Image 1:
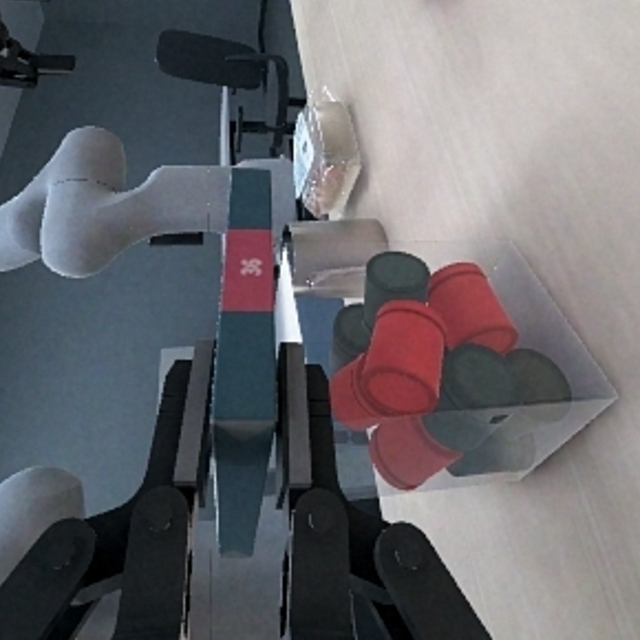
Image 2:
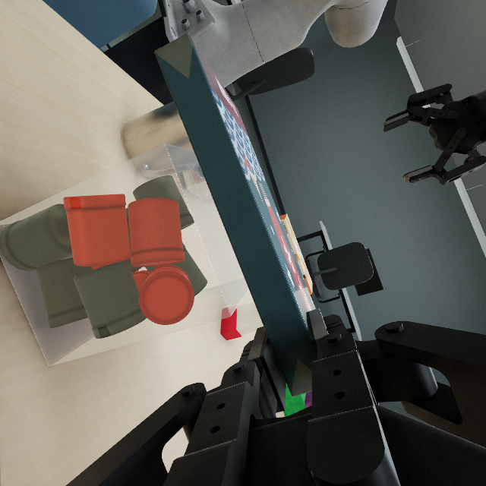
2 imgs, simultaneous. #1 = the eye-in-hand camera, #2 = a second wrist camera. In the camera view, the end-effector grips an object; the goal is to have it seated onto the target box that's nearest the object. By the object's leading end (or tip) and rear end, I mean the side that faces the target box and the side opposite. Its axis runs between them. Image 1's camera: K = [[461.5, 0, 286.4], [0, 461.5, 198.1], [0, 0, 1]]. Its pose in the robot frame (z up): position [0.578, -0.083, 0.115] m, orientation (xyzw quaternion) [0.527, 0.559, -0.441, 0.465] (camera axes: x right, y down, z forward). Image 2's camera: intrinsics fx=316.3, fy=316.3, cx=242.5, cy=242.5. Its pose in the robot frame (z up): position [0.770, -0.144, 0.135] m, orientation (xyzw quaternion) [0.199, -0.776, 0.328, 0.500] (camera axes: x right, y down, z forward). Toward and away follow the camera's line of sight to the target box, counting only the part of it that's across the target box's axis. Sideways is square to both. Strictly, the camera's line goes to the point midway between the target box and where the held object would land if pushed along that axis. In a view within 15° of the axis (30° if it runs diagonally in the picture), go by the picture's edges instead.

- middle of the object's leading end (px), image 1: (261, 376)
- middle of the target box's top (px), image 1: (285, 373)
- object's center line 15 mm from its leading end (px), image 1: (225, 376)
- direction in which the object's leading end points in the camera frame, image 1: [0.99, 0.04, 0.09]
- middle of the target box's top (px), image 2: (224, 221)
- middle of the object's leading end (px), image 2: (244, 223)
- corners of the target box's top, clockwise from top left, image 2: (163, 141), (220, 156), (262, 271), (231, 318)
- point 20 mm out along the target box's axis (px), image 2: (257, 209)
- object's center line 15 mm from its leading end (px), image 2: (270, 213)
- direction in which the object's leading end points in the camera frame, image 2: [-0.91, 0.35, 0.20]
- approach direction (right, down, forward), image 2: [-0.91, 0.31, 0.28]
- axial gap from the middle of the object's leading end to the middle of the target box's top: 11.4 mm
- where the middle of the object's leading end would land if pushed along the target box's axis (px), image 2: (226, 230)
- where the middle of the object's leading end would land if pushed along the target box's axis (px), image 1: (287, 374)

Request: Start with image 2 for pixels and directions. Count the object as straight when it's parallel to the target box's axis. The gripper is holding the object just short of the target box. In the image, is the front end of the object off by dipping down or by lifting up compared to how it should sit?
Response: down

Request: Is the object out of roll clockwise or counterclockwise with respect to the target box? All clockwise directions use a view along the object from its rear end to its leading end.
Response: clockwise

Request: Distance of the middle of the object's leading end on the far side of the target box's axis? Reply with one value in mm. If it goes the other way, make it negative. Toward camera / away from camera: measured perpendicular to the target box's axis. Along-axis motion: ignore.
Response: -3.0

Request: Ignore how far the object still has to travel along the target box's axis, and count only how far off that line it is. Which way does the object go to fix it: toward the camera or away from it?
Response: Away from the camera, 3.0 mm.

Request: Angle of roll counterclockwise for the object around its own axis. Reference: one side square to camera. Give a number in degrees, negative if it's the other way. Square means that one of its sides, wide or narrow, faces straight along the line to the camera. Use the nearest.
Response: 0

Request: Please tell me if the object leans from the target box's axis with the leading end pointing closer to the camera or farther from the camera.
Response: closer

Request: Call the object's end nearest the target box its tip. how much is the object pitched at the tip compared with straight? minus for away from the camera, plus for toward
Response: +5°
